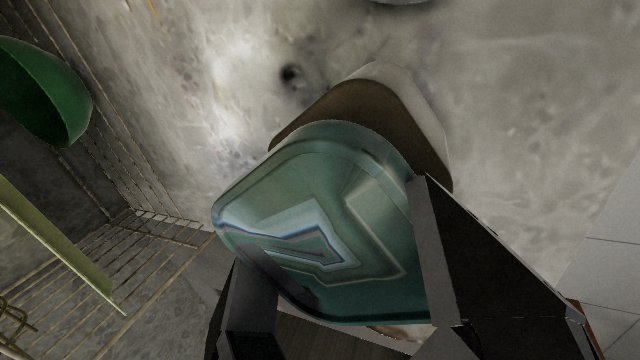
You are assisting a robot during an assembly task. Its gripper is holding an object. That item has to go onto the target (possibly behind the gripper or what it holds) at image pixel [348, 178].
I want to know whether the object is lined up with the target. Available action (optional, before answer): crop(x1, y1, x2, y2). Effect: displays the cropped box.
crop(160, 0, 520, 360)
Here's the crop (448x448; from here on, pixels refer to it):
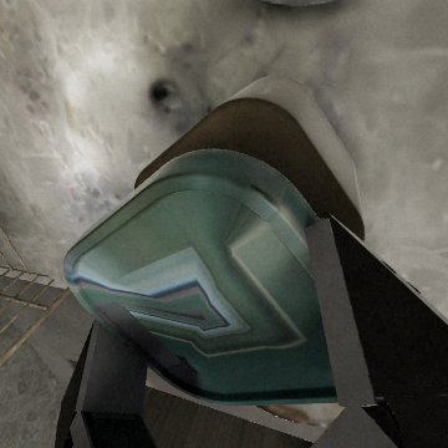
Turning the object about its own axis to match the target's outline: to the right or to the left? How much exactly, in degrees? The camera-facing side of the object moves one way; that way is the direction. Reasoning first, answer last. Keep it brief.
Across its leading end, its midline runs from (123, 198) to (286, 373)
Matched to the target, that would run from (125, 197) to (284, 373)
So it's rolled about 1° to the left
So: Right, 1 deg
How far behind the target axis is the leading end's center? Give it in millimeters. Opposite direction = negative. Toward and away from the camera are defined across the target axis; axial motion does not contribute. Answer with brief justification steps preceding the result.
Leading end at (213, 294), target at (234, 222)
Gap along the axis ≈ 39.3 mm
Pushed straight on, it lands at (240, 233)
Its miss has a component of 7.0 px away from the viewer
Scale that way ≈ 1.66 px/mm
Offset = 7.0 / 1.66 = 4.2 mm
So: +4.2
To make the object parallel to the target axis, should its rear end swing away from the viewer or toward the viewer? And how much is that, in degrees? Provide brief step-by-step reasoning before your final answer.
Leading end at (213, 294)
10 mm back along its center line: (204, 315)
If it were straight, that would be at (203, 315)
The difference has a component of 0.1 px toward the viewer
At about 1.64 px/mm, that's 0.1 / 1.64 = 0.1 mm
Its rear end leans asin(0.1 / 10) = 1° that way, so its leading end points away from the viewer
So: Away, 1 deg
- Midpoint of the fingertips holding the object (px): (202, 243)
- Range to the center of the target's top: 14.2 cm
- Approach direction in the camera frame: [0.37, -0.56, 0.74]
